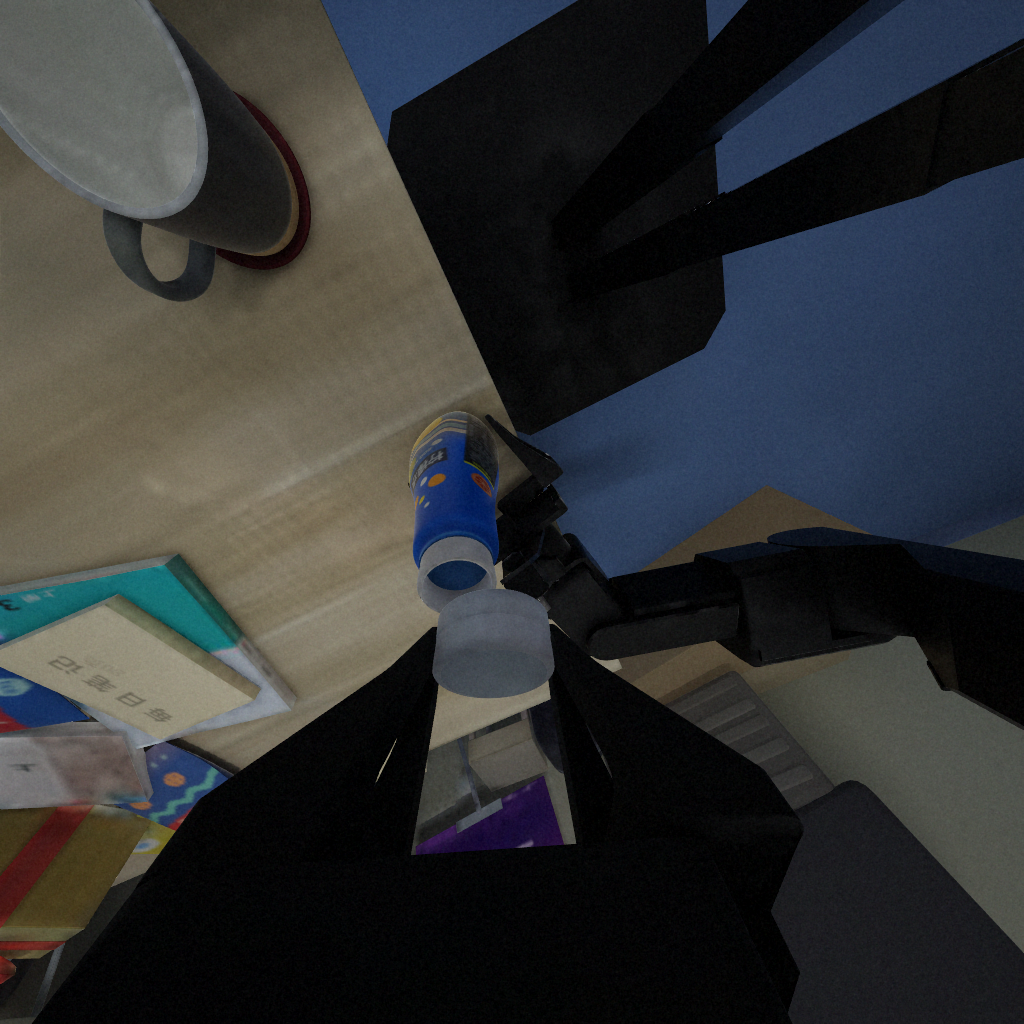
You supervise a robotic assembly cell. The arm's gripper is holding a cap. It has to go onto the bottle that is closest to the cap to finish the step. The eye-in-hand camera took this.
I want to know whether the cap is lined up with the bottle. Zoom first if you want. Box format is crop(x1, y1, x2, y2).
crop(340, 470, 600, 730)
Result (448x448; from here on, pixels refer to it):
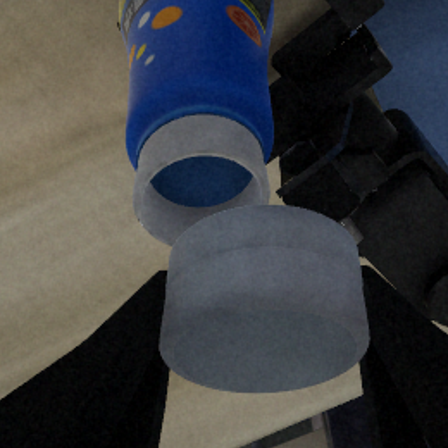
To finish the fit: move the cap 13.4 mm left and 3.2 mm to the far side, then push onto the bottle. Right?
No. Swing the cap's rear end 6 degrees right and 11 degrees to the near side, pivoting on its leading end. Then make that move, and push it straight on.
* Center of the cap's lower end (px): (264, 260)
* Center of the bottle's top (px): (202, 203)
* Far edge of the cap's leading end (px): (267, 306)
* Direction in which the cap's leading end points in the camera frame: [-0.05, -0.64, 0.77]
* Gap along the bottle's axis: 24.2 mm
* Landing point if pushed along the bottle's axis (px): (254, 187)
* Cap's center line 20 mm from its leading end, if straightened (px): (277, 342)
